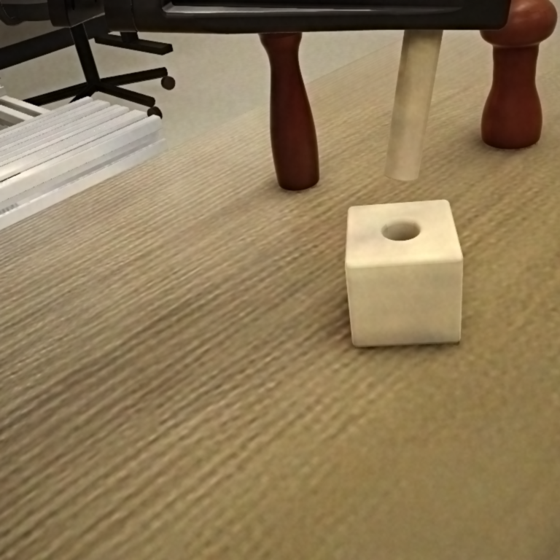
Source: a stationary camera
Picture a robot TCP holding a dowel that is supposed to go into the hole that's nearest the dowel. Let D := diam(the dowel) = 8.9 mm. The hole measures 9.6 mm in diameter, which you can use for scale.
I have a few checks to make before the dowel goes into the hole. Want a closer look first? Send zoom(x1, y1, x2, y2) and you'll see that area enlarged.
zoom(290, 20, 530, 260)
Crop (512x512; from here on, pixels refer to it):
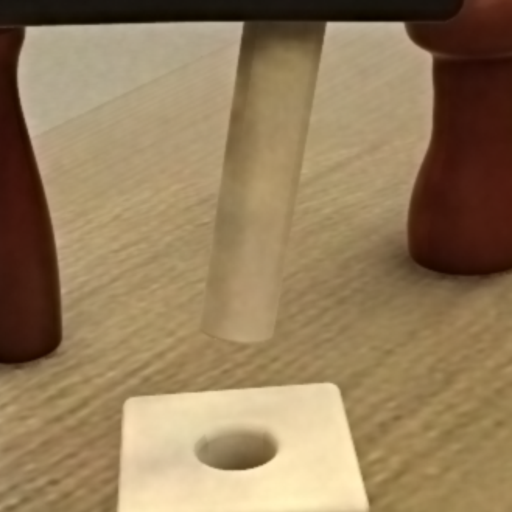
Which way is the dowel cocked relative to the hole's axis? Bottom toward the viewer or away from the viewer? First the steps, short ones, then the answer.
If it were straight, the dowel would be seen about 63° from end-on
It's seen about 73° from end-on
Its top leans 73 - 63 = 10° away from the viewer, so its bottom points toward the viewer
=> toward
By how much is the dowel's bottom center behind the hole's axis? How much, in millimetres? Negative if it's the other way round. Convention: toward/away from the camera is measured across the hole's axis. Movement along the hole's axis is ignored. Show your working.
Bottom at [235, 333], hole at [236, 445]
Gap along the axis ≈ 13.5 mm
Pushed straight in, it lands at [238, 428]
Its miss has a component of 16.7 px away from the viewer
Scale that way ≈ 4.12 px/mm
Offset = 16.7 / 4.12 = 4.1 mm
=> 4.1
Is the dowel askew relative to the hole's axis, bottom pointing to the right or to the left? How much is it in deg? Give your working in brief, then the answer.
Bottom at [235, 333]
30 mm back along its center line: [276, 74]
If it were straight, that would be at [227, 85]
The difference has a component of 50.4 px to the right
At about 9.3 px/mm, that's 50.4 / 9.3 = 5.4 mm
Its top leans asin(5.4 / 30) = 10° that way, so its bottom points to the left
=> 10° left
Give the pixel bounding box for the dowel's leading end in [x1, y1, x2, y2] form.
[198, 321, 272, 345]
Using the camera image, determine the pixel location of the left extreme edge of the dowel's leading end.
[198, 329]
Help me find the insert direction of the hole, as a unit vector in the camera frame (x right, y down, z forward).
[0.14, 0.81, 0.57]
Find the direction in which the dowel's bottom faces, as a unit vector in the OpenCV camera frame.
[-0.07, 0.89, 0.46]
